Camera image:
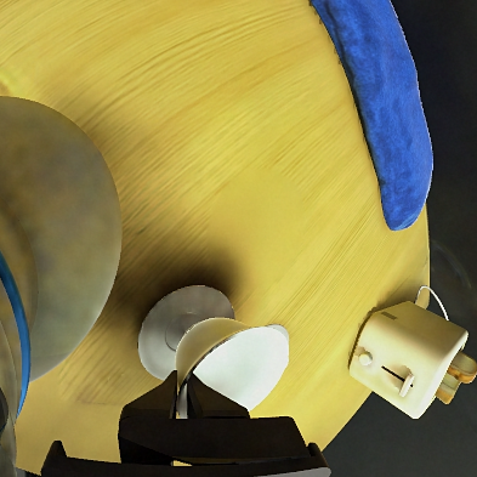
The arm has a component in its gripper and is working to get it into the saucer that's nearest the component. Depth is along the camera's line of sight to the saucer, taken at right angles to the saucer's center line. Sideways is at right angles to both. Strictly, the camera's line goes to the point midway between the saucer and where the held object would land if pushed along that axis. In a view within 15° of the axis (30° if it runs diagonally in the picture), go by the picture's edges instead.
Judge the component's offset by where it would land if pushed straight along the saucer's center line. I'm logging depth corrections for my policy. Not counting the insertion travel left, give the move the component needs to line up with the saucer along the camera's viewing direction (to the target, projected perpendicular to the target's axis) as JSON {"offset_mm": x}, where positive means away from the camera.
{"offset_mm": 6.3}
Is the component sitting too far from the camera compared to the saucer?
No
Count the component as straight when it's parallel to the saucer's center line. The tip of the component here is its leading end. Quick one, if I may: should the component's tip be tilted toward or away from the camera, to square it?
Away
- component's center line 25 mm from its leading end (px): (217, 359)
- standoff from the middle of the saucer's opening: 18.6 mm
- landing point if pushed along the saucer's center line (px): (190, 329)
